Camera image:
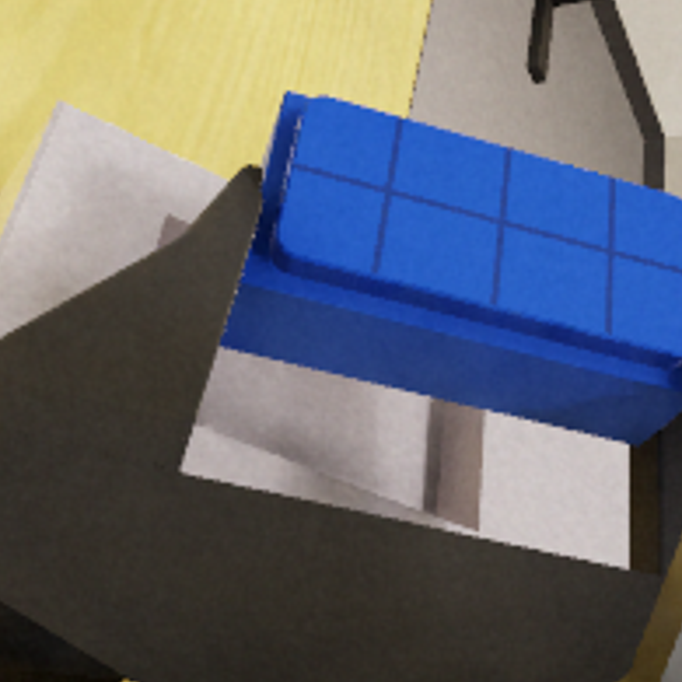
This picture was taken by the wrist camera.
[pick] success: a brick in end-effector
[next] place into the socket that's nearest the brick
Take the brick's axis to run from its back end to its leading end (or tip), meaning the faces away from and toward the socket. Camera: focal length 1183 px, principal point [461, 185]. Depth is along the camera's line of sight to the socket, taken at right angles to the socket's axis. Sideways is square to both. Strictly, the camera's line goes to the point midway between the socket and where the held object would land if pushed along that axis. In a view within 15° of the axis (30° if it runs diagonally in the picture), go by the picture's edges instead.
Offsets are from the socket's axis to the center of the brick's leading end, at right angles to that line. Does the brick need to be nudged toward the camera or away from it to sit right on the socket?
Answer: Away from it
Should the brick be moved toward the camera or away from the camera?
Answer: away from the camera
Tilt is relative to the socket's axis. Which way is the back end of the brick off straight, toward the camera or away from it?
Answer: Toward the camera, by 15°.
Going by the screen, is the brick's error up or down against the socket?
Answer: The error is down on the screen.
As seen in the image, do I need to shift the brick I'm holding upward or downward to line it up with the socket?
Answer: upward
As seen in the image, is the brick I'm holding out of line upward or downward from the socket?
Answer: downward
